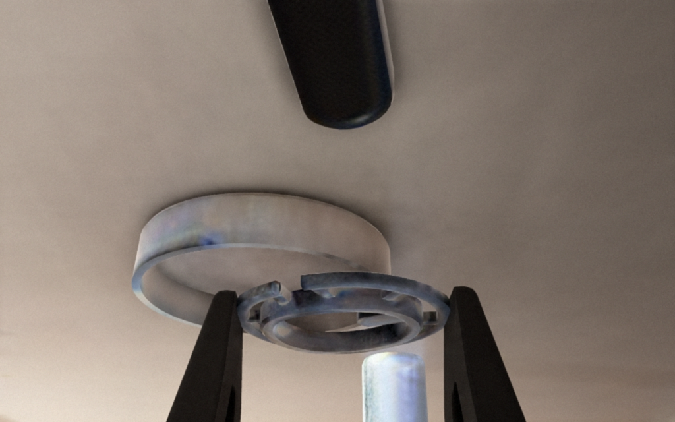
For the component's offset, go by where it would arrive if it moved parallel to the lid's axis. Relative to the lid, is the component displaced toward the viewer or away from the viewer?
Toward the viewer

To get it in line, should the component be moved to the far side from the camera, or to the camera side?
To the far side from the camera, 4.7 mm.

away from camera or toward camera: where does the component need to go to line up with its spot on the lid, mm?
away from camera, 4.7 mm

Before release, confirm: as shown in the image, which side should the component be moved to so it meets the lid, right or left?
Left

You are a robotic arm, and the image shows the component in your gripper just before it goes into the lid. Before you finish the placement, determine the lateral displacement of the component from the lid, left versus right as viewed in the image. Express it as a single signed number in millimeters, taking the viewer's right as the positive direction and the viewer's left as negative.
+13.8 mm
